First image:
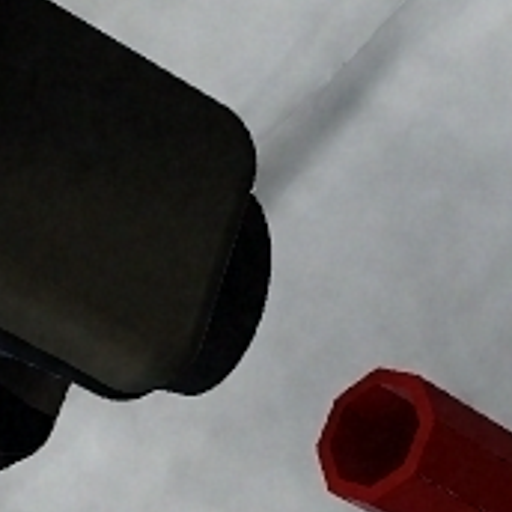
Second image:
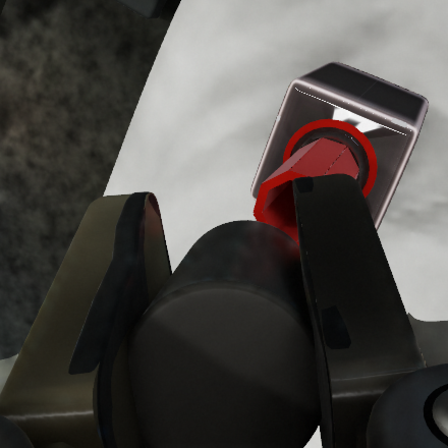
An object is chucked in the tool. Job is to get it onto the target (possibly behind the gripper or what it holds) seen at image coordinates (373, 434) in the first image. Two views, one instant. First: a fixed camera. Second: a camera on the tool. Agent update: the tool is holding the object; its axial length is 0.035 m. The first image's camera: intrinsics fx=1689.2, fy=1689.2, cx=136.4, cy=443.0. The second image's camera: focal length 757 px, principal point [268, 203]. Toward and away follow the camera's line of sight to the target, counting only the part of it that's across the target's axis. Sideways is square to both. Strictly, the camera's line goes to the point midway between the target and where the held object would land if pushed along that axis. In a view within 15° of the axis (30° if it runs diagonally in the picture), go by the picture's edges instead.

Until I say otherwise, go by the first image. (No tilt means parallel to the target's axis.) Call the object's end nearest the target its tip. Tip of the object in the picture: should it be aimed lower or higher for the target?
lower
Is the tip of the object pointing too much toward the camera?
Yes
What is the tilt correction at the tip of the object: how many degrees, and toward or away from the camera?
6° away from the camera
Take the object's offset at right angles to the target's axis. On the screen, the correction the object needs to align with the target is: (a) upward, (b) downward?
(b) downward
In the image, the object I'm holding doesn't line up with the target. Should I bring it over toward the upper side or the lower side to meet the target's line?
lower
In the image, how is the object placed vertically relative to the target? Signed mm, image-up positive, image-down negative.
+3.6 mm
